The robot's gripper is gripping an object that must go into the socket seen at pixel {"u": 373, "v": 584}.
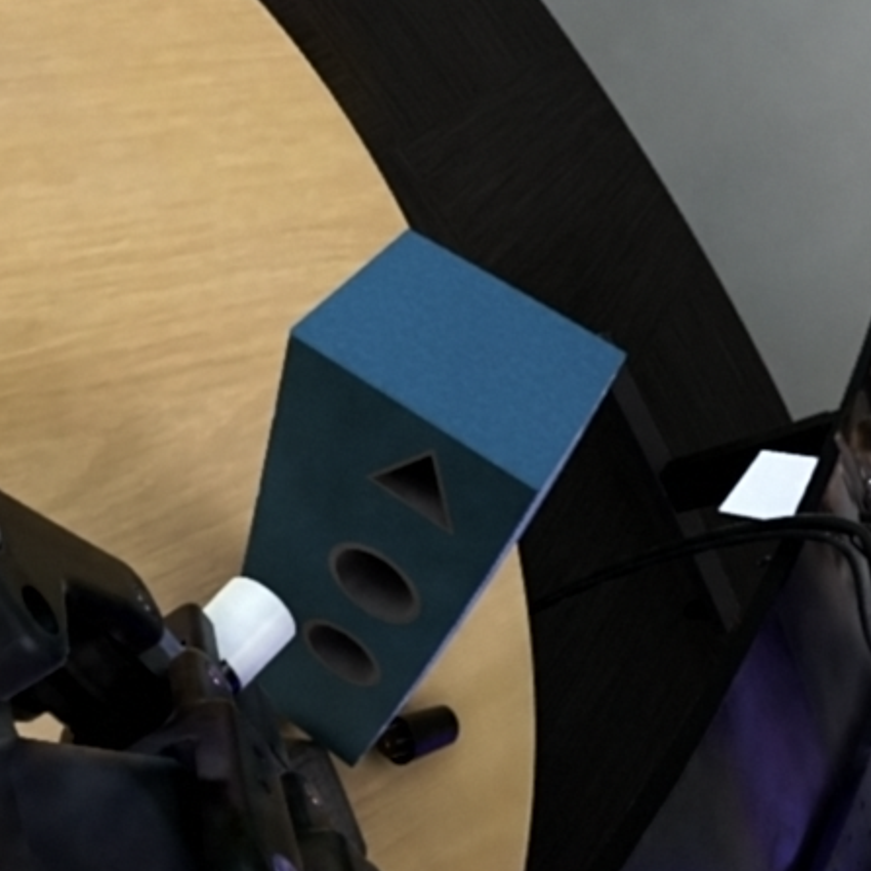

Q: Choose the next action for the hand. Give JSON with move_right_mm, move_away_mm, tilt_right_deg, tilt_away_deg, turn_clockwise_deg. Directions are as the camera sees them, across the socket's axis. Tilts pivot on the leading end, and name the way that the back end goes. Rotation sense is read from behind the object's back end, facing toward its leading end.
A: {"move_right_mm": 14.3, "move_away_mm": -17.1, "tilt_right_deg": 0, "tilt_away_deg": -1, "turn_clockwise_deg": 0}
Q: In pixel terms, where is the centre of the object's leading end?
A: (263, 607)
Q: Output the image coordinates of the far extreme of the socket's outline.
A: (357, 600)
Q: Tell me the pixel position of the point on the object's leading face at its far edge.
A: (253, 619)
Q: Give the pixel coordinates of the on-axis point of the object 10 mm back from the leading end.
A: (233, 637)
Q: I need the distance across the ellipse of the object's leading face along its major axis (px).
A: 82 px
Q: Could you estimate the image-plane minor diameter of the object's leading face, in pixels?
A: 33 px
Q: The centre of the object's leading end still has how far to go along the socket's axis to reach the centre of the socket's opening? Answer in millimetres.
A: 13 mm
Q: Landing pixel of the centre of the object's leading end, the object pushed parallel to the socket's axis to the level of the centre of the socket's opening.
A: (298, 570)
